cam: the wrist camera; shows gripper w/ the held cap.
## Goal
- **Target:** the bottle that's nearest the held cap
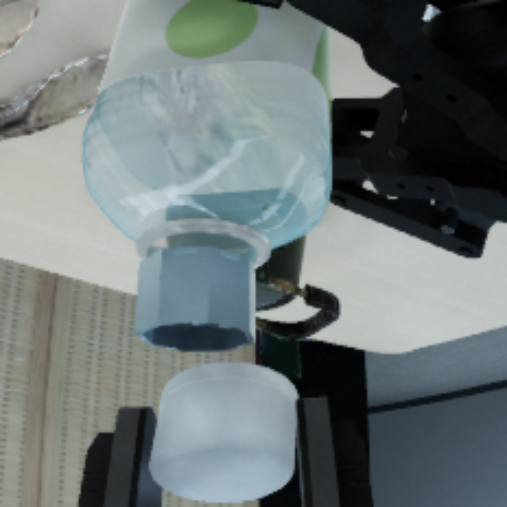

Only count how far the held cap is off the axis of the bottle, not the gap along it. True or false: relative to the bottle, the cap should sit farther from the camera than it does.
False
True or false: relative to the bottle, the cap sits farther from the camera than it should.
True
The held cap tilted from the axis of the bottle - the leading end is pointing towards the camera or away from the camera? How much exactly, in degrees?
Away, 24°
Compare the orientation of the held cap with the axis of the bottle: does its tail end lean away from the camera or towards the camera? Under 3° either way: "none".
Towards
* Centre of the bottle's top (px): (196, 338)
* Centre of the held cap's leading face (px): (229, 400)
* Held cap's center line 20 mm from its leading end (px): (228, 476)
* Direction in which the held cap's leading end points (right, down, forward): [0.02, -0.62, 0.79]
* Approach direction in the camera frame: [0.02, -0.88, 0.47]
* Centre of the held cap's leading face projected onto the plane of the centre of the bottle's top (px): (230, 350)
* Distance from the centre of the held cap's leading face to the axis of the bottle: 13.3 mm
